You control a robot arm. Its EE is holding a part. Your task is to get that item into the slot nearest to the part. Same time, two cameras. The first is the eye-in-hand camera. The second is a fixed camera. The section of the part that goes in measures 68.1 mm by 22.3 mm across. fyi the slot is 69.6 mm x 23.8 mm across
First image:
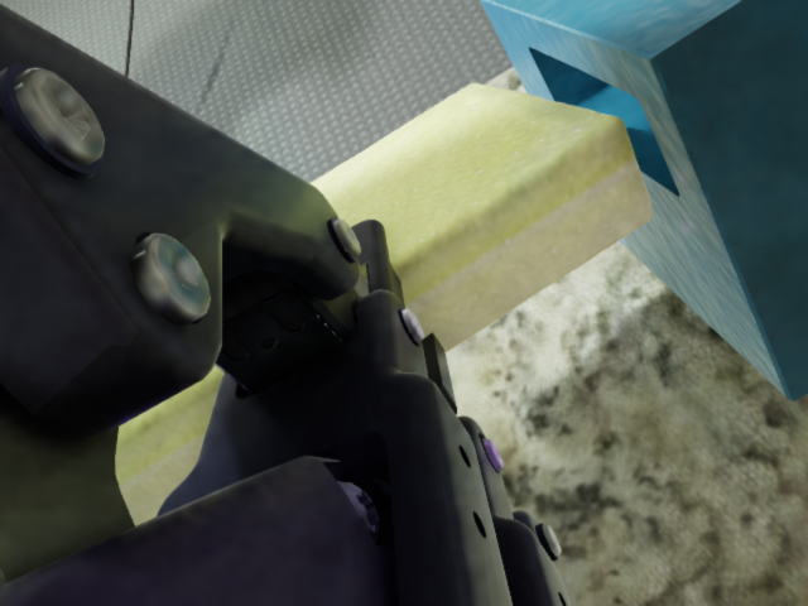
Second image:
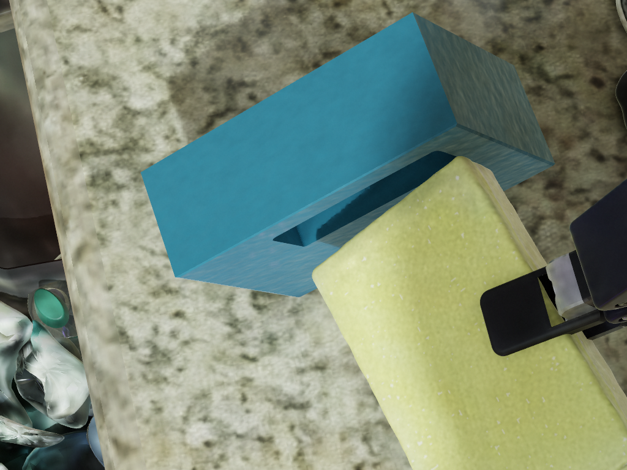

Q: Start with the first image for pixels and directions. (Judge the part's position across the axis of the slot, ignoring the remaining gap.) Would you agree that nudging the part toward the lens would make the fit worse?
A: Yes
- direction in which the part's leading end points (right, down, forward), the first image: [0.84, -0.53, 0.07]
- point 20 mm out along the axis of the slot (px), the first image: [518, 156]
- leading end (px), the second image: [397, 217]
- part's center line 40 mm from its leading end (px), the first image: [403, 230]
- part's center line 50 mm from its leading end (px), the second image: [465, 338]
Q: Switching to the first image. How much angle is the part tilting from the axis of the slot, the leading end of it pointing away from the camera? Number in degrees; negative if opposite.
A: +11
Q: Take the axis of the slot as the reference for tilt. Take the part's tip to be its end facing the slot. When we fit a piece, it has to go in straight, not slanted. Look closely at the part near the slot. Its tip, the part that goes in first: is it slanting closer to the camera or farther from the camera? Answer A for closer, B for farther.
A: B
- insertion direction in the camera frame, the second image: [-0.32, -0.89, 0.31]
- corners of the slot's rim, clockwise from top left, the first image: [526, 44], [638, 97], [681, 198], [562, 118]
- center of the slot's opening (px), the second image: [367, 200]
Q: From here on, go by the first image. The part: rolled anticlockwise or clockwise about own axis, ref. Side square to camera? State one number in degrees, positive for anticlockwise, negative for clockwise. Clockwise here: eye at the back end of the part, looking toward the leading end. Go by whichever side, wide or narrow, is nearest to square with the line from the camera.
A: -23
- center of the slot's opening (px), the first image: [592, 109]
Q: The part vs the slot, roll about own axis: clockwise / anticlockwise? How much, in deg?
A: clockwise, 1°
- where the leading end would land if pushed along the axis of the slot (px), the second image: [385, 186]
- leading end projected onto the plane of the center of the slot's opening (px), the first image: [602, 105]
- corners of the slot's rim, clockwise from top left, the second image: [269, 239], [436, 149], [466, 160], [304, 247]
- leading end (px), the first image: [554, 135]
